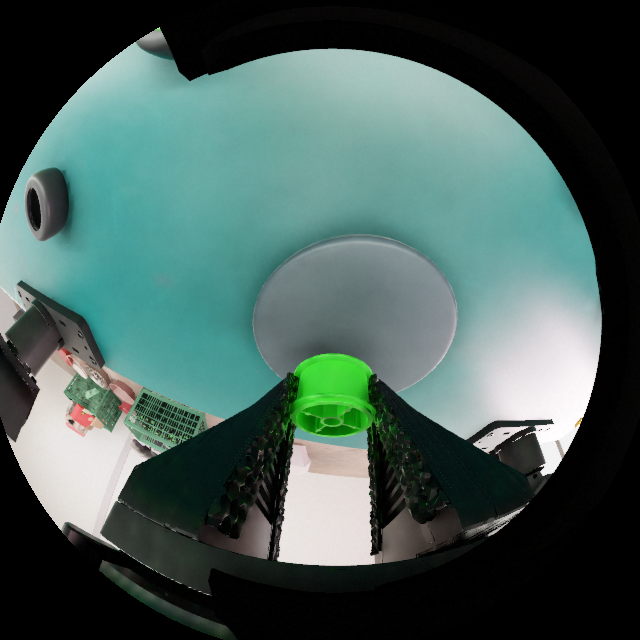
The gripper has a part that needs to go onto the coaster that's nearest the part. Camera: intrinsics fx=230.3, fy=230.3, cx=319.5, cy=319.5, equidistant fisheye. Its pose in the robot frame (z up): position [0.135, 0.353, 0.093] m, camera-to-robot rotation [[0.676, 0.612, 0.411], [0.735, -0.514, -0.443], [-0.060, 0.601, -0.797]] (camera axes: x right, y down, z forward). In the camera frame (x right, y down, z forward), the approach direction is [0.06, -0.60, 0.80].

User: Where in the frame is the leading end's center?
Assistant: (333, 377)
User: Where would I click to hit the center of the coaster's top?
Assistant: (357, 346)
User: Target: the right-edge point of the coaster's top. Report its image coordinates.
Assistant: (435, 342)
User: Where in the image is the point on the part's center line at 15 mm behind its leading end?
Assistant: (332, 407)
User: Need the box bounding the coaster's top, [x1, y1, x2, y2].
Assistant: [275, 269, 437, 393]
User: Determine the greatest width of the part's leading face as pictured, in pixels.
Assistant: 78
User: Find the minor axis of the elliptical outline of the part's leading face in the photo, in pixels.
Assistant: 47
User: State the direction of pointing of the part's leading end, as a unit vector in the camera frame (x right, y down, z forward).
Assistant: [0.07, -0.62, 0.78]
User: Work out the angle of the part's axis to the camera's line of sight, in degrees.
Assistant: 53
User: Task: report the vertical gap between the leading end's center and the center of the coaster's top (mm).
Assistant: 15.8
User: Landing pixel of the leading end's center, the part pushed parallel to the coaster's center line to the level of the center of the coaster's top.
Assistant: (334, 352)
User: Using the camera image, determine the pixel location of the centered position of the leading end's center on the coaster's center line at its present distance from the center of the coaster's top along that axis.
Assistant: (359, 372)
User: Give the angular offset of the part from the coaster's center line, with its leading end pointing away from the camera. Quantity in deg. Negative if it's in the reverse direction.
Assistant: -1
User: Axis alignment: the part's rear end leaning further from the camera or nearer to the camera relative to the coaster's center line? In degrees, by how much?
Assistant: 1° further
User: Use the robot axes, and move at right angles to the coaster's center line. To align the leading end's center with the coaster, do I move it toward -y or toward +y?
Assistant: +y
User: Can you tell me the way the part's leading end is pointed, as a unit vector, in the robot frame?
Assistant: [-0.01, 0.02, -1.00]
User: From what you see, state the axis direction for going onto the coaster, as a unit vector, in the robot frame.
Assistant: [0.00, 0.00, -1.00]
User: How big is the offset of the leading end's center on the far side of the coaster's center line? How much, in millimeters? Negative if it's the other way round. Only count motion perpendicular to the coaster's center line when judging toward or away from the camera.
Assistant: 3.2
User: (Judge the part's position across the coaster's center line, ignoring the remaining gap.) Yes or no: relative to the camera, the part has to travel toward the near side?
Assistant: Yes
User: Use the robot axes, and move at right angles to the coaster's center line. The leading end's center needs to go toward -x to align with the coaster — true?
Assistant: no
